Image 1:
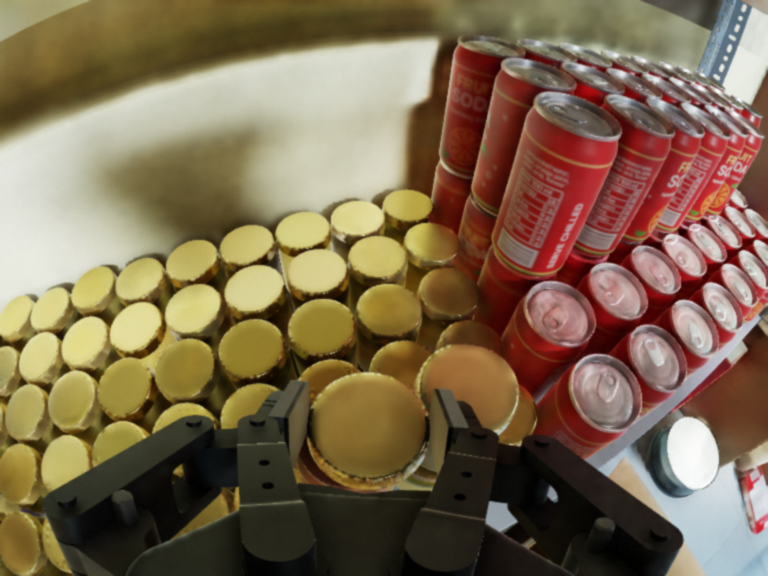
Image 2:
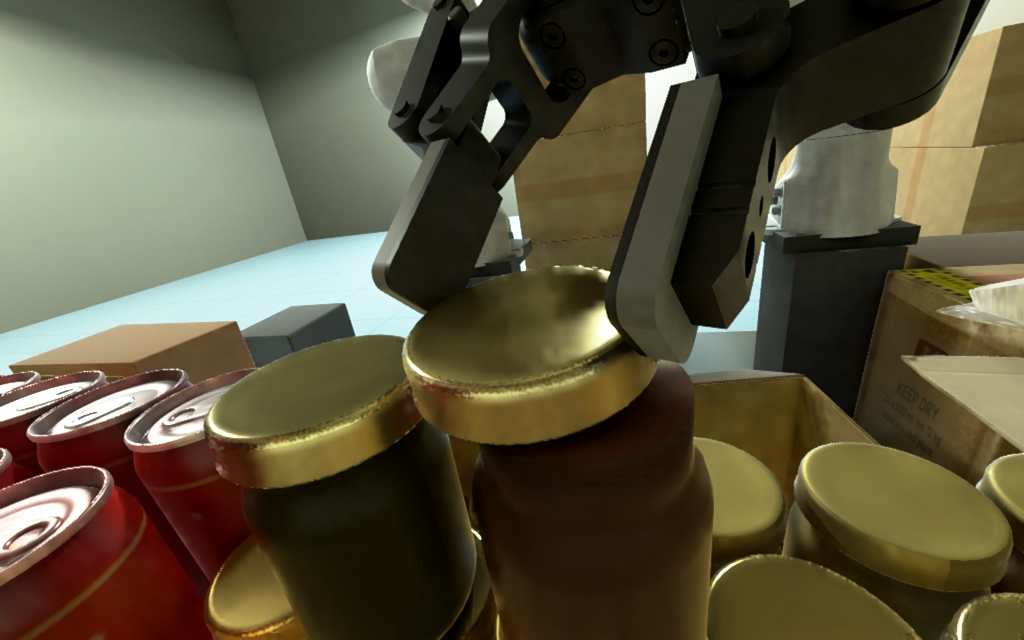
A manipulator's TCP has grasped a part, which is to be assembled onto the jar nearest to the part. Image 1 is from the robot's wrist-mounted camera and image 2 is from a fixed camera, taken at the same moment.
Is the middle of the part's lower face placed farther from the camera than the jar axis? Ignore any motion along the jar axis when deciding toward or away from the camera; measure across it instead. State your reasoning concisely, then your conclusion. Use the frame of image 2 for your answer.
Image 2: bottom at (532, 355), jar at (576, 384)
Image 1: bottom at (368, 433), jar at (344, 436)
Let g be the gap along the axis, d the offset away from image 2's camera, and s the offset to the right in image 2
s ≈ -8.4 mm
In image 2 it looks 6.6 mm out along the axis: 0.85 g + 0.52 d + 0.03 s = 6.6
In image 1 it looks -0.1 mm out along the axis: 0.3 g - 0.87 d - 0.39 s = -0.1
Solving: g = 4.7 mm, d = 5.5 mm
Answer: yes
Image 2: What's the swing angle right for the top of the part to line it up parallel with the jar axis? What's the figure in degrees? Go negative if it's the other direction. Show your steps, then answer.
Bottom at (532, 355)
10 mm back along its center line: (522, 314)
If it were straight, that would be at (525, 311)
The difference has a component of 3.7 px left
At about 4.97 px/mm, that's 3.7 / 4.97 = 0.7 mm
Its top leans asin(0.7 / 10) = 4° that way, so its bottom points right
Answer: 4
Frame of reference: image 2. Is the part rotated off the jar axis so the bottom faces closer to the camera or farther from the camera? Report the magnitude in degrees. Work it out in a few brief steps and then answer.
Bottom at (532, 355)
10 mm back along its center line: (522, 314)
If it were straight, that would be at (525, 311)
The difference has a component of 1.6 px closer to the camera
At about 1.78 px/mm, that's 1.6 / 1.78 = 0.9 mm
Its top leans asin(0.9 / 10) = 5° that way, so its bottom points farther from the camera
Answer: 5° farther
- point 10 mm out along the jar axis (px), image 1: (343, 428)
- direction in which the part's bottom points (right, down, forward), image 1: [-0.06, 0.71, 0.70]
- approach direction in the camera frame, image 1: [-0.05, 0.62, 0.78]
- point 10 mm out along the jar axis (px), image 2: (572, 339)
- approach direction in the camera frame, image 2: [0.14, 0.92, 0.37]
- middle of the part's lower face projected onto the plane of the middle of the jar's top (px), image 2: (534, 374)
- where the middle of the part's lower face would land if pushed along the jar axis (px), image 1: (368, 436)
